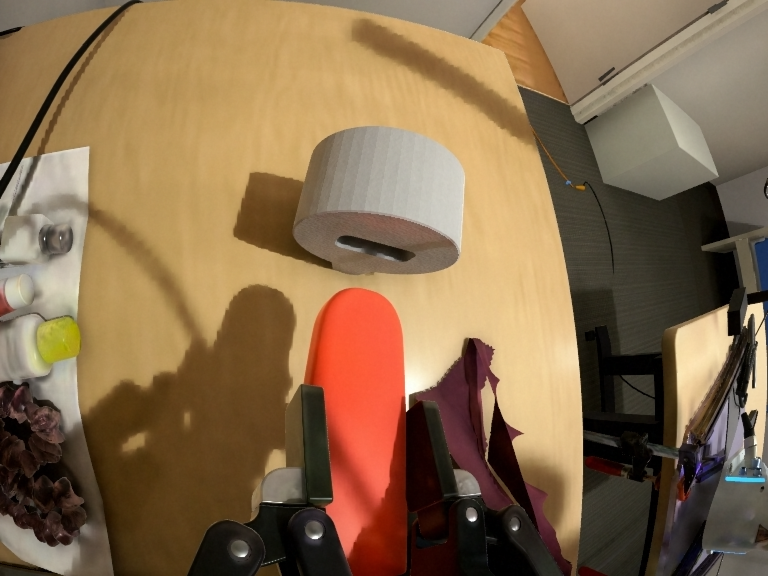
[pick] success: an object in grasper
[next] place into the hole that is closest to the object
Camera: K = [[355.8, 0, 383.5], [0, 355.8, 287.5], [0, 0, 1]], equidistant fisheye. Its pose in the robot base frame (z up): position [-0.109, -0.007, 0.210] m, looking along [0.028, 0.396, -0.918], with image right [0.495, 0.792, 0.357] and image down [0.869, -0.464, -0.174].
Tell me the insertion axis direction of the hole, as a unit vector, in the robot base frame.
[-0.76, 0.65, 0.00]

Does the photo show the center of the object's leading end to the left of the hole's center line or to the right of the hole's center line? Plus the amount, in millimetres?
3.3 mm left

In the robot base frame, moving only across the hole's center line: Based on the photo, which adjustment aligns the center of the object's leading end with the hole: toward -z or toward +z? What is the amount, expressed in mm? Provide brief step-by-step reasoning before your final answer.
Move to the right ≈ 3.3 mm, along [0.62, 0.73, 0.28]
Move further from the camera ≈ 17.4 mm, along [0.18, 0.21, -0.96]
z: 3.3 × 0.28 + 17.4 × -0.96 = -15.8 mm
Final answer: 15.8 mm -z

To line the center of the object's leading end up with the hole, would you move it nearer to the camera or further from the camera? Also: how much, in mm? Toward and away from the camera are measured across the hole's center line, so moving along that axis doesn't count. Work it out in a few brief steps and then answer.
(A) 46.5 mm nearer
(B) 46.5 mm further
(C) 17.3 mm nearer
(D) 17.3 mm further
Leading end at (360, 295), hole at (375, 249)
Gap along the axis ≈ 26.8 mm
Pushed straight in, it lands at (370, 235)
Its miss has a component of 13.3 px nearer to the camera
Scale that way ≈ 0.77 px/mm
Offset = 13.3 / 0.77 = 17.3 mm
Final answer: D

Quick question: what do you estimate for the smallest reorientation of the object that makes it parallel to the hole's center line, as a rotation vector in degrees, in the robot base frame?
[9, 11, -1]

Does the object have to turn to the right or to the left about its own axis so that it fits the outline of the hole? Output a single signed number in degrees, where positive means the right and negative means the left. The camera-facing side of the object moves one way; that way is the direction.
-6

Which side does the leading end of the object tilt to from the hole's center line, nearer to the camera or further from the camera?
Further

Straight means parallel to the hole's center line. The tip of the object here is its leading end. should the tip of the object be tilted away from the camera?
no

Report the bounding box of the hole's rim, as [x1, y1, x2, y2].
[334, 235, 415, 261]

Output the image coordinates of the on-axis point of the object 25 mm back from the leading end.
(357, 353)

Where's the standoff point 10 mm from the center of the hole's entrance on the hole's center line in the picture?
(372, 269)

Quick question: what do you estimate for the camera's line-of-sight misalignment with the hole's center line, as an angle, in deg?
71

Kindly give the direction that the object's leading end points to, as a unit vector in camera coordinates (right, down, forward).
[0.03, -0.89, 0.45]
